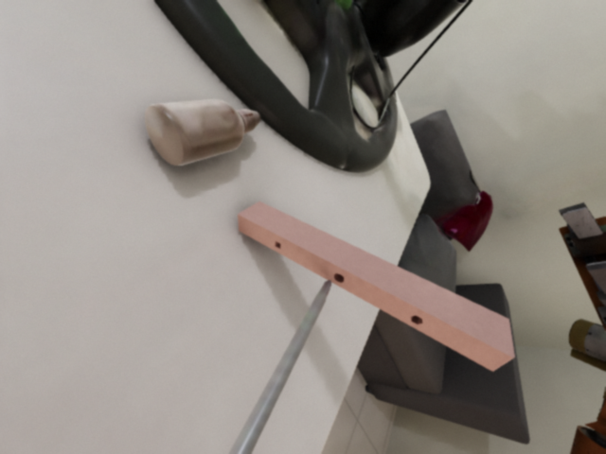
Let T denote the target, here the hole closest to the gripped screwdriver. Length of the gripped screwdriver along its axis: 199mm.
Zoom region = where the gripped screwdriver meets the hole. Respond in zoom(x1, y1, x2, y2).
zoom(280, 250, 380, 350)
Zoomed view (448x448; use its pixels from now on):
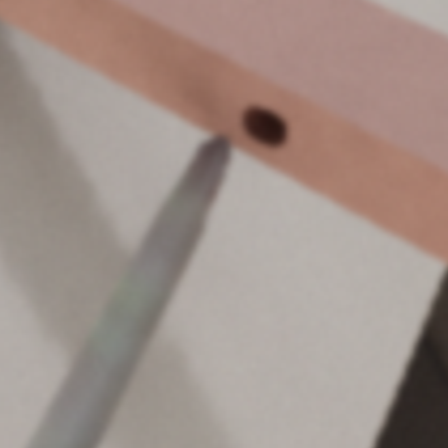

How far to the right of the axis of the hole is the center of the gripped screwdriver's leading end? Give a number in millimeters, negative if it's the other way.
-3

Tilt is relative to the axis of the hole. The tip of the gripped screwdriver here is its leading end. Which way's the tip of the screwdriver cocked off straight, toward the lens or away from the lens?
Away

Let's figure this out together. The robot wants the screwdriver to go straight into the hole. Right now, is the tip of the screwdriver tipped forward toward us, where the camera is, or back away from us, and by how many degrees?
Back away from us, 9 degrees.

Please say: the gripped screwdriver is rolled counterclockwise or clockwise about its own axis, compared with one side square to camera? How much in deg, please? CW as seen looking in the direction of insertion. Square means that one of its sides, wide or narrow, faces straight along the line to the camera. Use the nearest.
Can't tell exactly from this view: probably between 8 deg clockwise and 28 deg counterclockwise. I'd look again from closer, or from another side.

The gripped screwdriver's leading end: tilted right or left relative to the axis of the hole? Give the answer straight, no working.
Left

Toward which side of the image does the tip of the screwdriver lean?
Left

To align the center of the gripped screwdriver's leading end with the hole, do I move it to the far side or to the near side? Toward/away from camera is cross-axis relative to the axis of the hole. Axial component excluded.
Near side

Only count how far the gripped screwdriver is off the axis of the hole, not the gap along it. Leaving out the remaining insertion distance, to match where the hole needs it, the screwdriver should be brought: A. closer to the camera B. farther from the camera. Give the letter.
A
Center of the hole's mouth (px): (264, 126)
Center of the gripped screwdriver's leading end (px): (224, 138)
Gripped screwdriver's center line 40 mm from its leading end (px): (100, 373)
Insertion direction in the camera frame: [0.53, -0.47, 0.71]
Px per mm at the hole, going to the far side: 5.2
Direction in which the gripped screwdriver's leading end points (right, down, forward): [0.40, -0.39, 0.83]
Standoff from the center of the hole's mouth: 1 mm
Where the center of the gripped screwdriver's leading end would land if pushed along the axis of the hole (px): (228, 132)
